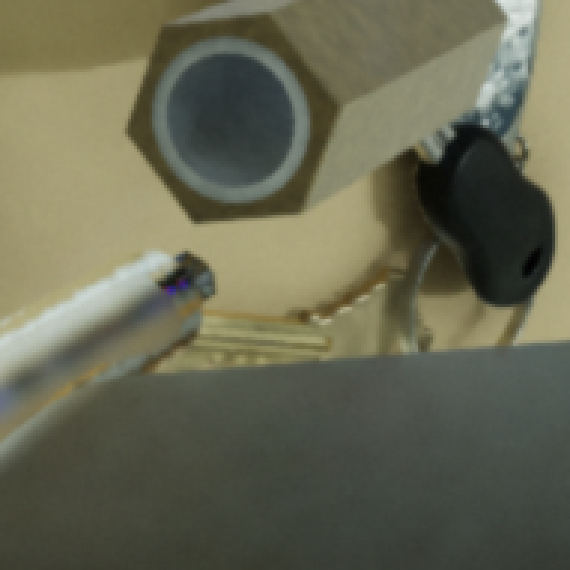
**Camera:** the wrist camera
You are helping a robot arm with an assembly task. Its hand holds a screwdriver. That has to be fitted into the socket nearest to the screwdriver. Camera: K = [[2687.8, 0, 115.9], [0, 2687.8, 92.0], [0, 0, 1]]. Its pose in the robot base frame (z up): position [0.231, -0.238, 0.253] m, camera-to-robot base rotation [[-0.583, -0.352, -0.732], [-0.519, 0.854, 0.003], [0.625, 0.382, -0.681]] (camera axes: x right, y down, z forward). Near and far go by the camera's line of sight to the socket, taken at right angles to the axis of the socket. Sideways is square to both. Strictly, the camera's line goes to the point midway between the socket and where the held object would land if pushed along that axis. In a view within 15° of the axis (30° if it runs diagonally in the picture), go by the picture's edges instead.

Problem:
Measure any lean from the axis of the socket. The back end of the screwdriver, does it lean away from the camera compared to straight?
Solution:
Yes
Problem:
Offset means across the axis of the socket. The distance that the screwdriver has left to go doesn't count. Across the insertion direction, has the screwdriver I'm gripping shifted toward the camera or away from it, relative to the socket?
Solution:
It has shifted toward the camera.
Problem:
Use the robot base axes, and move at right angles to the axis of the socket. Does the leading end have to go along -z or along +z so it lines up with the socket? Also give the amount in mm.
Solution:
-z, 9.1 mm
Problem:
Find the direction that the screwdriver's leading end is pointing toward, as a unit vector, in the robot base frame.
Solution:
[-0.83, -0.38, -0.40]
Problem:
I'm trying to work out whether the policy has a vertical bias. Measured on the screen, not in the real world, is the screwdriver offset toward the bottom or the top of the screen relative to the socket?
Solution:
Bottom
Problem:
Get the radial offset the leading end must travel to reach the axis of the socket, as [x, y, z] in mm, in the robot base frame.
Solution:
[5.8, -2.7, -9.1]
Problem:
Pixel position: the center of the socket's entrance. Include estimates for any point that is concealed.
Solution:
(230, 120)
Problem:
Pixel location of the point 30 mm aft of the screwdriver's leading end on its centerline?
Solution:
(44, 369)
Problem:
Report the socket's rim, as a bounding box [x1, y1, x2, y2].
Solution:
[167, 52, 294, 187]
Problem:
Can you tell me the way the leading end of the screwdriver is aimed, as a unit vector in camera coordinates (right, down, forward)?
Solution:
[0.43, -0.19, 0.88]
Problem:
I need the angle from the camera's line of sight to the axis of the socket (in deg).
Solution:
23°
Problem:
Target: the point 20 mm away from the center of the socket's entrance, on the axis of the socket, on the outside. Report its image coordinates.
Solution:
(148, 160)
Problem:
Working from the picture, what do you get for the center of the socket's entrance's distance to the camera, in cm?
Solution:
25.3 cm
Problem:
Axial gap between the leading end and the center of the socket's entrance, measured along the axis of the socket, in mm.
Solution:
27.4 mm
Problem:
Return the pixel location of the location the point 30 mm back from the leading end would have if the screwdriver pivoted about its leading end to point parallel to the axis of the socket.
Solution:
(59, 361)
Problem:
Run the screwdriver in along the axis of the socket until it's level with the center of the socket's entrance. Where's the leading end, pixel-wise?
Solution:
(314, 204)
